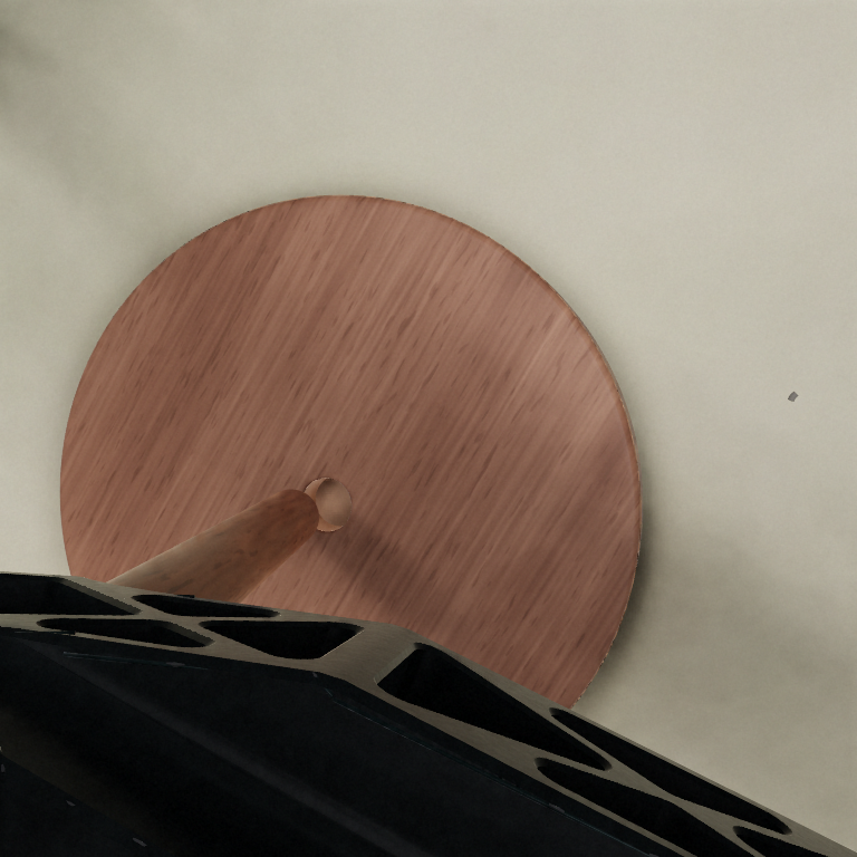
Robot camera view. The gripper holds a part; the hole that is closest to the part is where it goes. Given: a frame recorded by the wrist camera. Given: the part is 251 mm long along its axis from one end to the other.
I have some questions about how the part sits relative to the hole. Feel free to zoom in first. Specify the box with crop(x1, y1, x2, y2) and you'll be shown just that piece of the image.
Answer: crop(110, 400, 340, 630)
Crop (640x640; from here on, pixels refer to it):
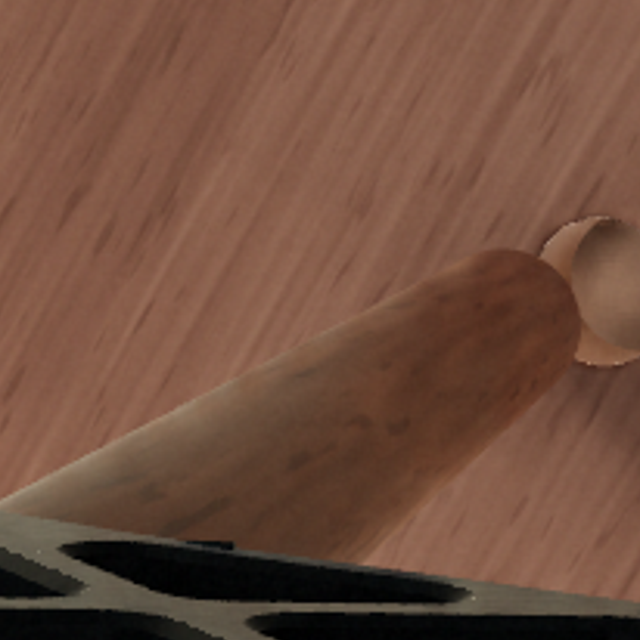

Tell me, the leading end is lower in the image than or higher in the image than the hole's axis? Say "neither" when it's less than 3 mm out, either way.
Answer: neither

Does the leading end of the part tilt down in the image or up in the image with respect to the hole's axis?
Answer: Up

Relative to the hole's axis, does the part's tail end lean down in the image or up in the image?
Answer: Down

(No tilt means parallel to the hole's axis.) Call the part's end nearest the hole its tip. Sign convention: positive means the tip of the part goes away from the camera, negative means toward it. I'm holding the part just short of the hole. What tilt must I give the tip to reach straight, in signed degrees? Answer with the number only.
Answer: -12.2

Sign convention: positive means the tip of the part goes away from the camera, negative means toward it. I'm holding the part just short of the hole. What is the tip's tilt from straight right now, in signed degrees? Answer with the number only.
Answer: 12.2
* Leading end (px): (505, 324)
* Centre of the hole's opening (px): (597, 293)
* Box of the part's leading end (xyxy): [427, 247, 582, 401]
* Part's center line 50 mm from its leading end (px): (355, 433)
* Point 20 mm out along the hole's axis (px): (504, 322)
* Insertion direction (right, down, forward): [0.25, -0.04, 0.97]
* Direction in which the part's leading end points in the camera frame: [0.03, -0.03, 1.00]
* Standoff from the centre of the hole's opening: 20.1 mm
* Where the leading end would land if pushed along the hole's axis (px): (597, 294)
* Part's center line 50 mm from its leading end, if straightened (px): (172, 432)
